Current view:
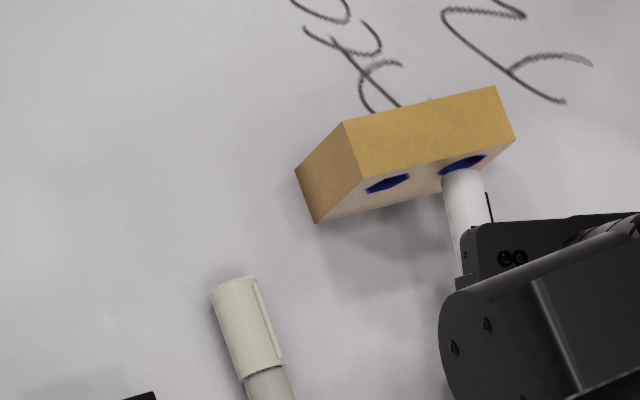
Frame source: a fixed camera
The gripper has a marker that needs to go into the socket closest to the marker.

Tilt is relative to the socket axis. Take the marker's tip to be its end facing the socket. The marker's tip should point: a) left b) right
a
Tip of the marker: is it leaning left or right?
Right.
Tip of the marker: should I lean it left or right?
Left.
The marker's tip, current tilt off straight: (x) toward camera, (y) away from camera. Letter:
y
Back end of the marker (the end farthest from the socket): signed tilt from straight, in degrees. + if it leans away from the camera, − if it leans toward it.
-6°
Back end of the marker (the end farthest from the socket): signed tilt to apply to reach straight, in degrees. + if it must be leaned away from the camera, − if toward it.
6°
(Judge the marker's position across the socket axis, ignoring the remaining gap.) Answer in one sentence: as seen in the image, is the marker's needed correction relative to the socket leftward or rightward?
Its needed correction is rightward.
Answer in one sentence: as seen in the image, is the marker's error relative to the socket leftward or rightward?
Its error is leftward.
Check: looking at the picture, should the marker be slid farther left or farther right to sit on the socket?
Farther right
